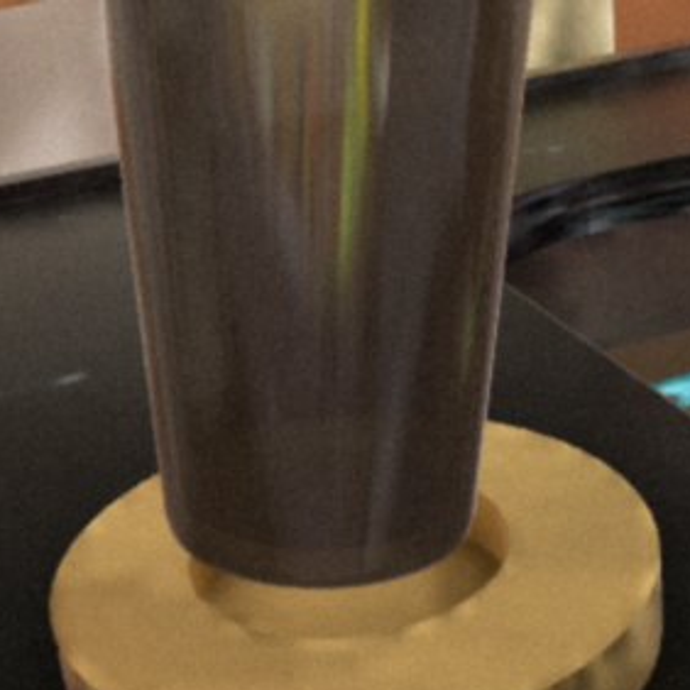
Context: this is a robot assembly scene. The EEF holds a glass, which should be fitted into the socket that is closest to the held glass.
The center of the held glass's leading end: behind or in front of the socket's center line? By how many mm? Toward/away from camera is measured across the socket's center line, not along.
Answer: Behind, 3.5 mm
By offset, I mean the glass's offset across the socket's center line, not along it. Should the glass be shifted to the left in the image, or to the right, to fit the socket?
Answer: It should be shifted to the right.
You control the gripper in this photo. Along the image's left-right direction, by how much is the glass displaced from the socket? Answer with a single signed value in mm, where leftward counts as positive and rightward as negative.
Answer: +4.0 mm
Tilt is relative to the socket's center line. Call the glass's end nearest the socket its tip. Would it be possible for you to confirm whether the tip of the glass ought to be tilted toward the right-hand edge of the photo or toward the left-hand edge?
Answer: It ought to be tilted toward the right-hand edge.
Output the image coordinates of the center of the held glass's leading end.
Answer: [319, 516]
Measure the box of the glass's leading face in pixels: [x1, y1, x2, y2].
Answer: [169, 451, 470, 595]
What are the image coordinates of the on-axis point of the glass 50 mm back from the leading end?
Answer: [317, 227]
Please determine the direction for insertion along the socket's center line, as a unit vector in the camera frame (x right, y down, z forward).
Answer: [0.14, 0.90, 0.40]
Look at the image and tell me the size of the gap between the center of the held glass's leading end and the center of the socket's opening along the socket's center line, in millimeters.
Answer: 4.1 mm
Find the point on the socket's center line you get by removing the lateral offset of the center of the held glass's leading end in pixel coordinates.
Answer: [344, 523]
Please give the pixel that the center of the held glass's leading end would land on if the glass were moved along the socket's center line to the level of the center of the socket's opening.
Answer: [322, 537]
